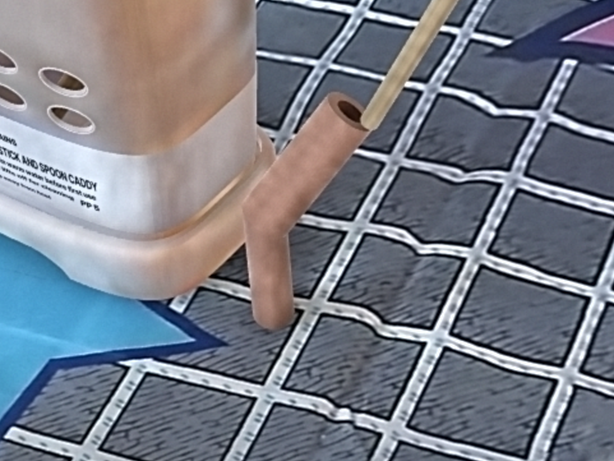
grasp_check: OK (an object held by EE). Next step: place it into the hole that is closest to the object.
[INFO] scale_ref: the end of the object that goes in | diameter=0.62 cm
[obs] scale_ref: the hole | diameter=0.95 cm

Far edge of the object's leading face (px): (370, 121)
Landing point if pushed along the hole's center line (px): (362, 131)
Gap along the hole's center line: 2.8 mm
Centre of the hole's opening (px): (350, 111)
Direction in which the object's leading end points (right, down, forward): [-0.49, 0.74, 0.46]
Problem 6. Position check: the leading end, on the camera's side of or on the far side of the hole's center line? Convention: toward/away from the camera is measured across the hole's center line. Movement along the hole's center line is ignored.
Camera's side
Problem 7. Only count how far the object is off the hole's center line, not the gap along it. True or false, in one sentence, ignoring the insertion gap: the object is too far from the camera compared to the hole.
False, it is not too far from the camera.
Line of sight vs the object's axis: 64°
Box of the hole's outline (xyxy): [337, 100, 363, 122]
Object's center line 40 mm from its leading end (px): (433, 19)
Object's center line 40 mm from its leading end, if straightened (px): (446, 27)
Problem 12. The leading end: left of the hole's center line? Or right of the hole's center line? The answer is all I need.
Right
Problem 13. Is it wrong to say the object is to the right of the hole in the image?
No
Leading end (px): (367, 125)
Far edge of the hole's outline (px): (355, 106)
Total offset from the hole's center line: 8.9 mm
